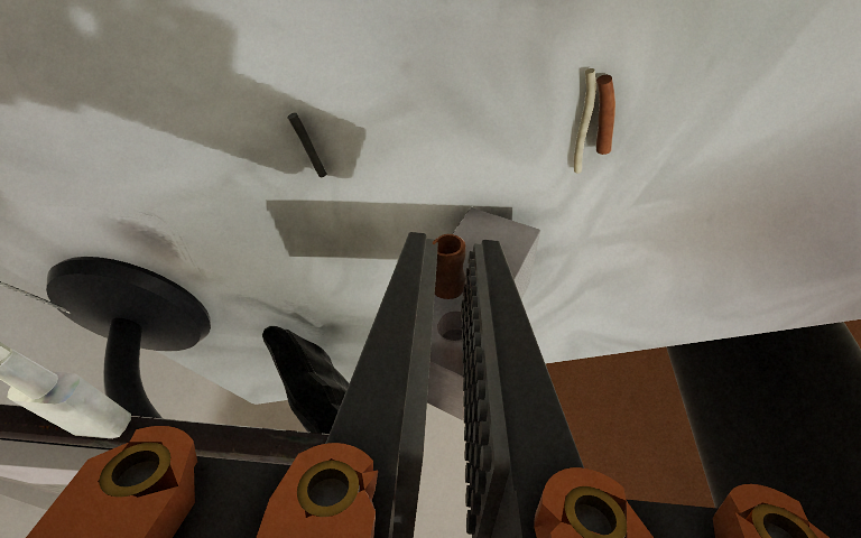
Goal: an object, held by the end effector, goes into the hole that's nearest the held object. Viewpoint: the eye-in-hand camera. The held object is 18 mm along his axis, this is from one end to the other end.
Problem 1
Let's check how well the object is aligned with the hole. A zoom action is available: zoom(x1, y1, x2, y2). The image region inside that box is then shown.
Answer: zoom(360, 210, 510, 360)
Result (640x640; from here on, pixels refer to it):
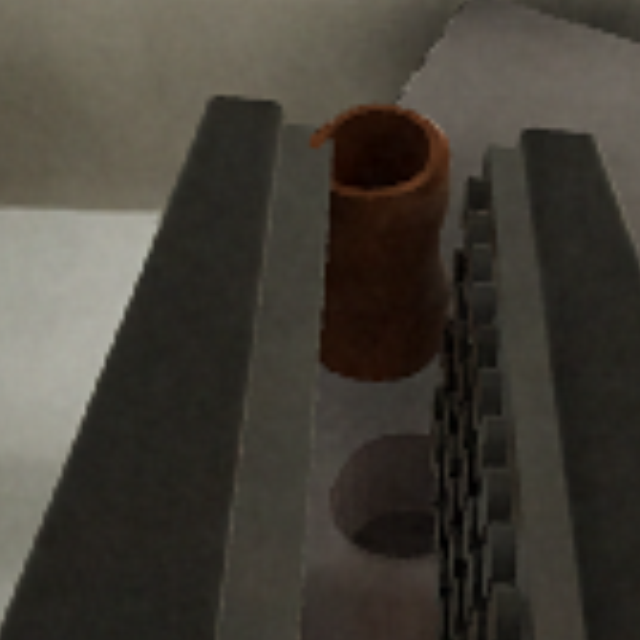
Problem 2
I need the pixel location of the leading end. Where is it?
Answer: (381, 339)
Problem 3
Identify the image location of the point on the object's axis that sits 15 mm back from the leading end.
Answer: (378, 179)
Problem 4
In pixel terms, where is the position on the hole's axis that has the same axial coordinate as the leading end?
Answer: (407, 362)
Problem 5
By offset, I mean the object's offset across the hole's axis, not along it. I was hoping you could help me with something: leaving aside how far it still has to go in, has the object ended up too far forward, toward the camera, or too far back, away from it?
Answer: back
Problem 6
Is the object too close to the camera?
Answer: No.
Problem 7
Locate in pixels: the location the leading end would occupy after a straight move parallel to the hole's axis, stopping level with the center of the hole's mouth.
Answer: (384, 472)
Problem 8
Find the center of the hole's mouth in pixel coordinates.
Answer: (408, 494)
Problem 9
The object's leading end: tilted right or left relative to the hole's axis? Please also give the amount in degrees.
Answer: 0 deg
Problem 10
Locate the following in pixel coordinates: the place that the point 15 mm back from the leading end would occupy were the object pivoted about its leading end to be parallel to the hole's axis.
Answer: (377, 182)
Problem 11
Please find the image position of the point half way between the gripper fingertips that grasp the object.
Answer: (383, 296)
